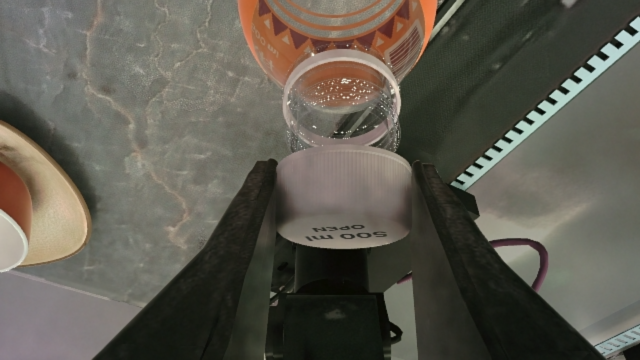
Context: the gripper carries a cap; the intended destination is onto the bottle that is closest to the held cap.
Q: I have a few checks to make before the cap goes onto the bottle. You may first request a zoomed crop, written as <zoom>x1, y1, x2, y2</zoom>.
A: <zoom>270, 50, 500, 280</zoom>
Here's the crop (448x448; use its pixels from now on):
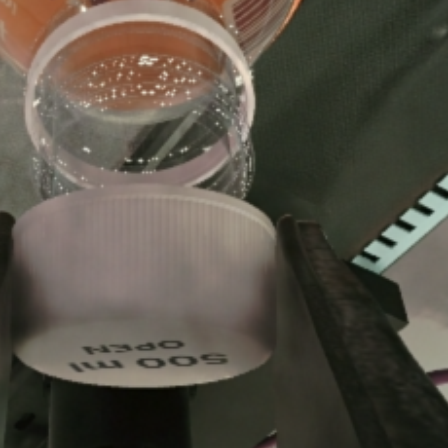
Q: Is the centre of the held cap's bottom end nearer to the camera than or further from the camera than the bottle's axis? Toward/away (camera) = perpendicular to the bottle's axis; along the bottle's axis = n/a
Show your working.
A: Leading end at (142, 239), bottle at (139, 181)
Gap along the axis ≈ 8.2 mm
Pushed straight on, it lands at (140, 191)
Its miss has a component of 10.0 px further from the camera
Scale that way ≈ 6.16 px/mm
Offset = 10.0 / 6.16 = 1.6 mm
Answer: further
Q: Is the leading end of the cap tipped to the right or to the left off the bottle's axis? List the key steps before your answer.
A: Leading end at (142, 239)
10 mm back along its center line: (143, 322)
If it were straight, that would be at (145, 305)
The difference has a component of 3.0 px to the left
At about 9.09 px/mm, that's 3.0 / 9.09 = 0.3 mm
Its back end leans asin(0.3 / 10) = 2° that way, so its leading end points to the right
Answer: right
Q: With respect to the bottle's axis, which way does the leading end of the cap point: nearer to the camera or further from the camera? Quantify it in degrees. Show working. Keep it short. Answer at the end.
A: If it were straight, the cap would be seen about 45° from end-on
It's seen about 68° from end-on
Its back end leans 68 - 45 = 23° further from the camera, so its leading end points nearer to the camera
Answer: nearer, 23°
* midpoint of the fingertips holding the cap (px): (143, 217)
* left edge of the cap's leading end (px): (12, 241)
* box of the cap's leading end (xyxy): [11, 183, 275, 284]
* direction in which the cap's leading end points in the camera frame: [0.01, -0.93, 0.37]
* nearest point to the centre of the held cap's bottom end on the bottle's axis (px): (141, 229)
